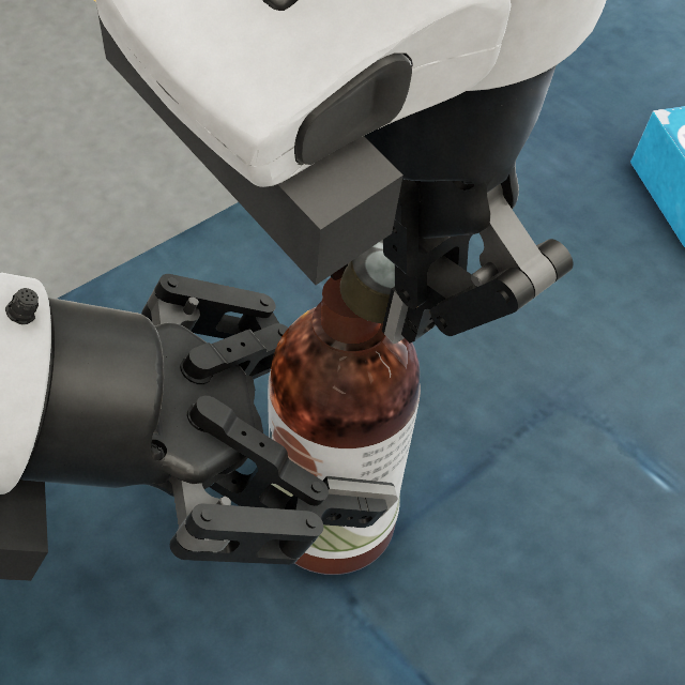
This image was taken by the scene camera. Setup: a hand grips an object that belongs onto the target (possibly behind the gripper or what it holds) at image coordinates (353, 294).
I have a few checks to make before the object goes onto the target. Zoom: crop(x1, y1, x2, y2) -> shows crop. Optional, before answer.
crop(280, 210, 480, 410)
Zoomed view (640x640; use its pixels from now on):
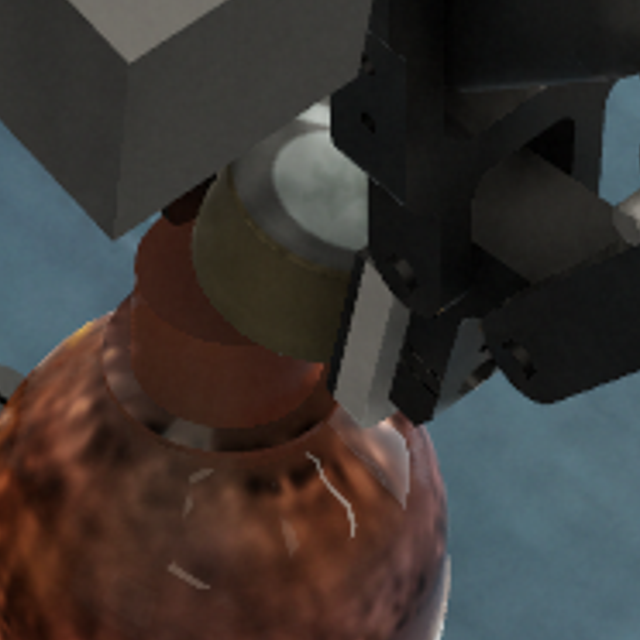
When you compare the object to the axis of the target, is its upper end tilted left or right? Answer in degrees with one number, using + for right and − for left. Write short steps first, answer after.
Lower end at x=311, y=264
10 mm back along its center line: x=331, y=215
If it were straight, that would be at x=318, y=210
The difference has a component of 13.6 px right
At about 8.21 px/mm, that's 13.6 / 8.21 = 1.7 mm
Its upper end leans asin(1.7 / 10) = 10° that way, so its lower end points left
So: 10
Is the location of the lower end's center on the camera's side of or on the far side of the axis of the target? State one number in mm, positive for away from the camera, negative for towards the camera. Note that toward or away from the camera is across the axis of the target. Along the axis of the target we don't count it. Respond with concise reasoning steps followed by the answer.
Lower end at x=311, y=264, target at x=234, y=269
Gap along the axis ≈ 4.2 mm
Pushed straight on, it lands at x=309, y=286
Its miss has a component of 9.3 px towards the camera
Scale that way ≈ 5.99 px/mm
Offset = 9.3 / 5.99 = 1.6 mm
So: -1.6
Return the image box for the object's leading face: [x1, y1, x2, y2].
[191, 167, 431, 365]
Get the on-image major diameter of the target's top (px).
199 px
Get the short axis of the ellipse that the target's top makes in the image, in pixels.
148 px
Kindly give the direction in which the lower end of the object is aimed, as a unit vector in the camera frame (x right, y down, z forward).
[-0.21, 0.56, 0.80]
